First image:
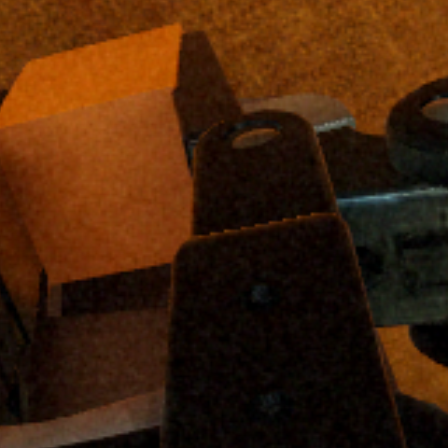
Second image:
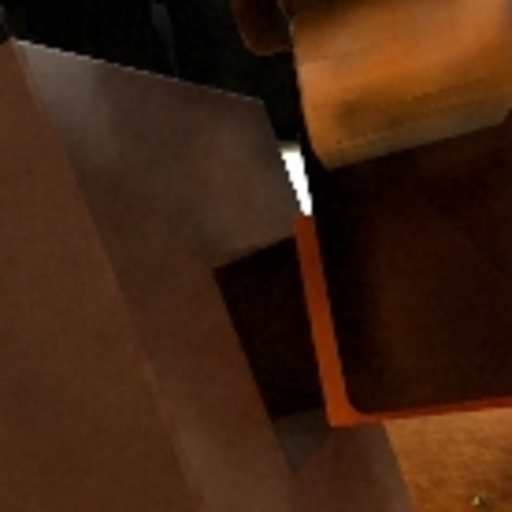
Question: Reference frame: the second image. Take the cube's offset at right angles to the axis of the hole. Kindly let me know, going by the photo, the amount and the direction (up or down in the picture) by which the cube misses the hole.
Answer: Up, 2 mm

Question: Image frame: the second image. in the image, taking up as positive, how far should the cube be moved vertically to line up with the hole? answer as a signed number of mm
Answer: -2 mm

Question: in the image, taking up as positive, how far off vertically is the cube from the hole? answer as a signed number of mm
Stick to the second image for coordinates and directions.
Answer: +2 mm

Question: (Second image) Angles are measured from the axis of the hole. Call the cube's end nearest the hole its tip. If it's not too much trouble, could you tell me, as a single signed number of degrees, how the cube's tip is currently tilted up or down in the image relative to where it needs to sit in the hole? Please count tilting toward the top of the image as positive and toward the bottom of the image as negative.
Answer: +8°

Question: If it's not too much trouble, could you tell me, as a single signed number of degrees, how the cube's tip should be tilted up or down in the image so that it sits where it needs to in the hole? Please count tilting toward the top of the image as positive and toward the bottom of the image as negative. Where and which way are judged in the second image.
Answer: -8°

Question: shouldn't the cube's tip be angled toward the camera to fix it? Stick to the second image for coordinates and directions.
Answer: no

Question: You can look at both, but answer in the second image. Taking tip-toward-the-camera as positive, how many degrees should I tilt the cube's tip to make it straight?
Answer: -13 degrees
